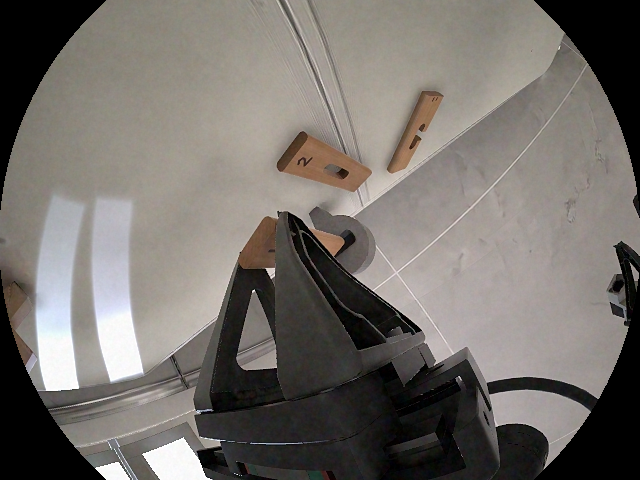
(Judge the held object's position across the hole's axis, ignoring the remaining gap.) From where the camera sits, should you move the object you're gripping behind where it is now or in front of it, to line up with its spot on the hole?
In front
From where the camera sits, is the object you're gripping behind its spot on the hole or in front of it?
Behind
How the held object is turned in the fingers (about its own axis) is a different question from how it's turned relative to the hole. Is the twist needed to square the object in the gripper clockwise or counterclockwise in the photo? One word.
clockwise
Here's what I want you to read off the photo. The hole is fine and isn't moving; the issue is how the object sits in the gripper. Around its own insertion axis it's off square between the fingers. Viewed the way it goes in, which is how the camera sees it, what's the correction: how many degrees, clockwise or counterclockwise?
13 degrees clockwise
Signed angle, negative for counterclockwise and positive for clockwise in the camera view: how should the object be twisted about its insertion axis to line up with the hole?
11°
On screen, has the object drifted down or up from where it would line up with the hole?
Down
